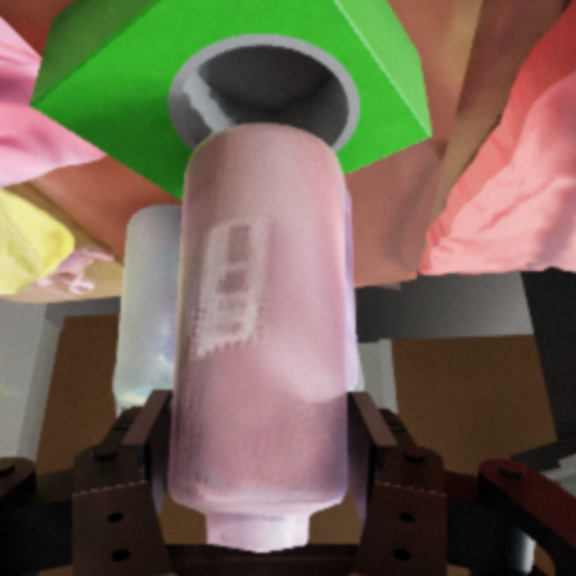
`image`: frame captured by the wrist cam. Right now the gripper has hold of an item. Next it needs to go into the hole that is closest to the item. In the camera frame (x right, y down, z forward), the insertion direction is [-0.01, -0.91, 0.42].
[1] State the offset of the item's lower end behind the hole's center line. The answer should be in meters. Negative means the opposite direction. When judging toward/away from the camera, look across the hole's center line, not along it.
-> 0.0134
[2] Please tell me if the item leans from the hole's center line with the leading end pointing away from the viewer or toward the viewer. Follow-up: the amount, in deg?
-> 1° toward
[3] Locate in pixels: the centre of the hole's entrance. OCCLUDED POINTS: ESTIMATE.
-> (264, 116)
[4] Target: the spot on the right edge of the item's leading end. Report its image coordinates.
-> (339, 174)
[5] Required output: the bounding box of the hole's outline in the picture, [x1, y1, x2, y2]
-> [179, 45, 348, 170]
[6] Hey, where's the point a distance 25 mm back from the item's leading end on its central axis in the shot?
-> (263, 234)
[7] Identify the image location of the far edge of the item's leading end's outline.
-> (264, 213)
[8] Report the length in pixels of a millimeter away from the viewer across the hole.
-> 2.2
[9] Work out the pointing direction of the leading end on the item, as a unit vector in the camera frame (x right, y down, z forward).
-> [0.00, -0.92, 0.40]
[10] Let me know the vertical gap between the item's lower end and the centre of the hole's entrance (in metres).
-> 0.0130
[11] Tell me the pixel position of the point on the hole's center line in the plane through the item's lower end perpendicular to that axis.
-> (264, 146)
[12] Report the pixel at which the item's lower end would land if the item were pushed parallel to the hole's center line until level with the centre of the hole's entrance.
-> (265, 143)
